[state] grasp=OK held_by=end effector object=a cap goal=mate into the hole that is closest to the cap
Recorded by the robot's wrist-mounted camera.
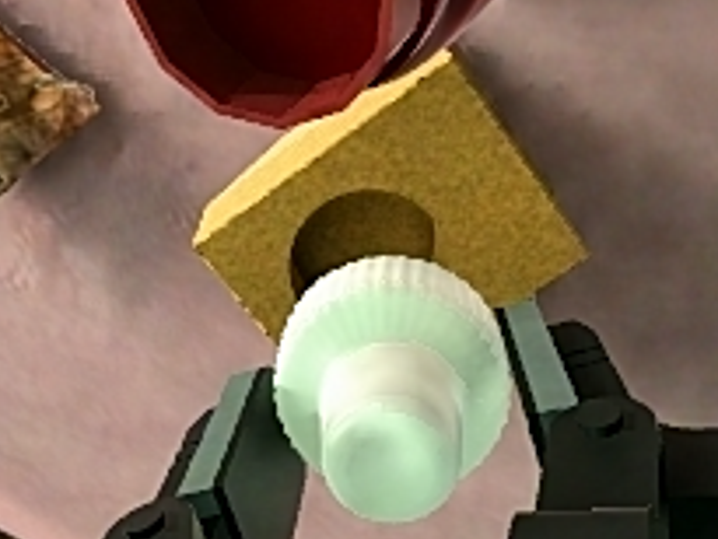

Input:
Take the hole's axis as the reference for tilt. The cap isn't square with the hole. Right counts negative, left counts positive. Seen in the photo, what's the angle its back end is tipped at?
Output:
6°
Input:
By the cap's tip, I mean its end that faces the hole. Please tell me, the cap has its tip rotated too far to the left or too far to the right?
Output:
Too far to the right.
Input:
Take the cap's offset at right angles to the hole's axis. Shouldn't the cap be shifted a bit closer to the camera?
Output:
No
